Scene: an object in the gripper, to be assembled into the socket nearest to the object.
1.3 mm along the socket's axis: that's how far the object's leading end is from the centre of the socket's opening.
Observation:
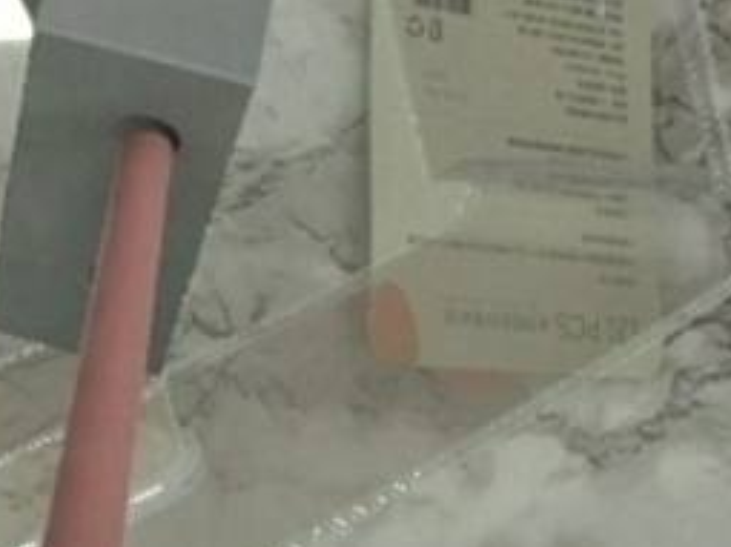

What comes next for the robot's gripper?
Tilt the object's rear end 3° left, pivoting on its leading end. Shift the object 1.5 mm farther from the camera. Then guide it straight in.

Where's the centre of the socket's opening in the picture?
(146, 135)

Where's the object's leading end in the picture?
(148, 139)

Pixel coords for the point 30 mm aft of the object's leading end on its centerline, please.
(97, 454)

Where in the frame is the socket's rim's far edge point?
(142, 154)

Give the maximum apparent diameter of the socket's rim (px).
71 px

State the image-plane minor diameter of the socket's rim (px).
39 px

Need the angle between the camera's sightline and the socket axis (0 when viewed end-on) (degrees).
57°

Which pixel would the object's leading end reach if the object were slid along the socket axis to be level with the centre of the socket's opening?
(150, 127)

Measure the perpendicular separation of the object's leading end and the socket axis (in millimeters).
1.6 mm
